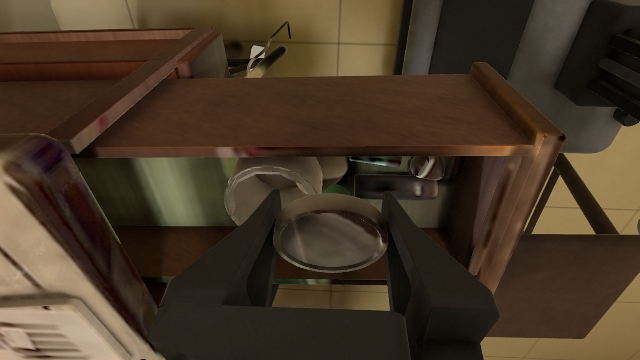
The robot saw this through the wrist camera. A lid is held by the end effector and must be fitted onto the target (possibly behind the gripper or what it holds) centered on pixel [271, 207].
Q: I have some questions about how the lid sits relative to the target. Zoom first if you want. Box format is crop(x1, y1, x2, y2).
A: crop(170, 60, 470, 360)
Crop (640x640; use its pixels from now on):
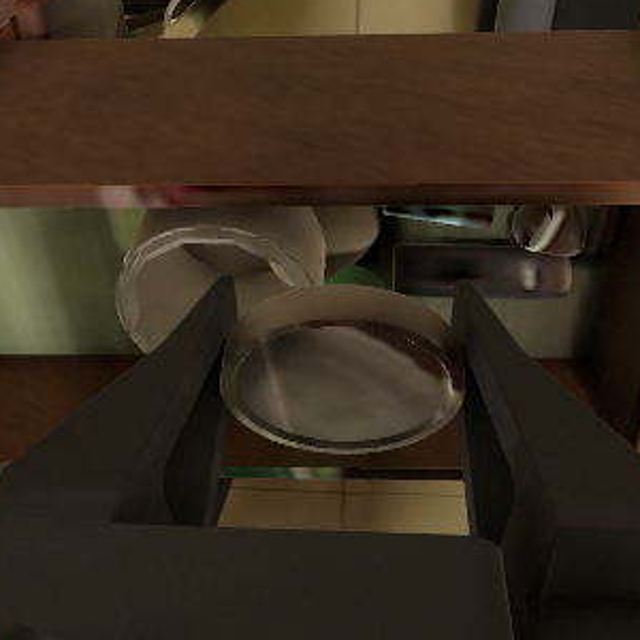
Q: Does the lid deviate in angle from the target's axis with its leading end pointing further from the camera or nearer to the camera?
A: nearer
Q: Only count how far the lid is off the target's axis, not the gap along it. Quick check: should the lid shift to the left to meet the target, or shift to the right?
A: It should shift to the left.
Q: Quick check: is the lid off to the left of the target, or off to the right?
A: It's off to the right.
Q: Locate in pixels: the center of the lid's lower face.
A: (342, 360)
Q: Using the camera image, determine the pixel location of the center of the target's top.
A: (217, 315)
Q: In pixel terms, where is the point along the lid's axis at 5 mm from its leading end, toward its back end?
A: (341, 379)
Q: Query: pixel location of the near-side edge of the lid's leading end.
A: (361, 284)
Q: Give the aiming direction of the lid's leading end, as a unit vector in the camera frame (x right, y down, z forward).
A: [0.04, -0.73, 0.68]
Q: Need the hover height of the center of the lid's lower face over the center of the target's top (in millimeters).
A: 14 mm
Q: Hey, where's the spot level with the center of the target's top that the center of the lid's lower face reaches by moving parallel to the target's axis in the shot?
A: (343, 319)
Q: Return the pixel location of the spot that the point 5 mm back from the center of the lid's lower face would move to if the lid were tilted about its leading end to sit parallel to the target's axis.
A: (342, 376)
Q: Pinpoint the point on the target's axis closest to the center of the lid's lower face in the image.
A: (208, 355)
